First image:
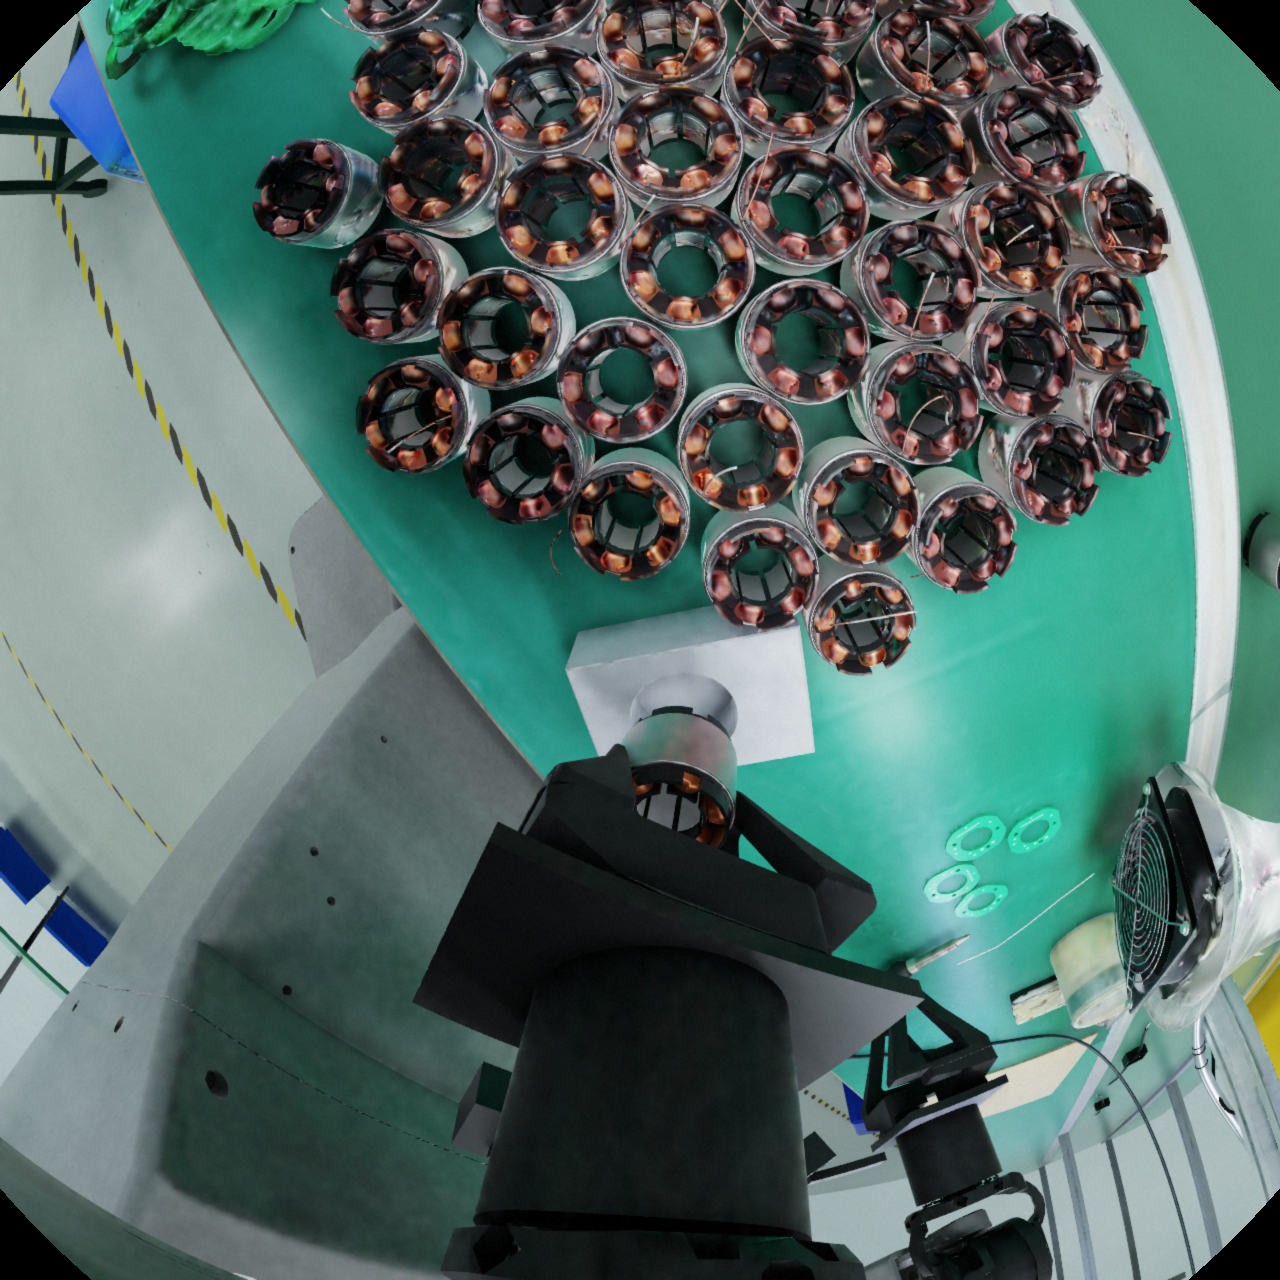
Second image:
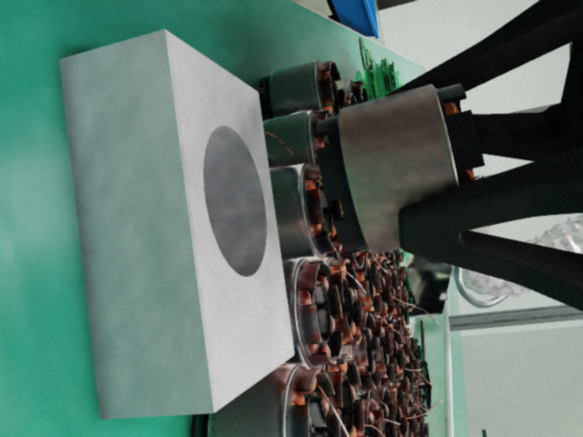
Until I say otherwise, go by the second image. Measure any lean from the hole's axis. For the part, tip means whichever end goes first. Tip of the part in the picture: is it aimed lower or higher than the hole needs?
lower
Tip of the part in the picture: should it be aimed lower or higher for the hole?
higher
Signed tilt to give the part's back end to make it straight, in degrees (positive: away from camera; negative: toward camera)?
-3°
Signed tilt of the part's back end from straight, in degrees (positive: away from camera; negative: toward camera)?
+3°
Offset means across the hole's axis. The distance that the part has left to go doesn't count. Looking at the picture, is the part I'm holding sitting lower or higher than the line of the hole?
lower
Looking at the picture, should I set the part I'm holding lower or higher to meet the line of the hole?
higher
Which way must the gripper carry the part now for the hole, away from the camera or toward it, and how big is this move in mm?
Toward the camera, 6.4 mm.
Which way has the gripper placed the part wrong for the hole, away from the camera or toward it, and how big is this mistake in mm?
Away from the camera, 6.4 mm.
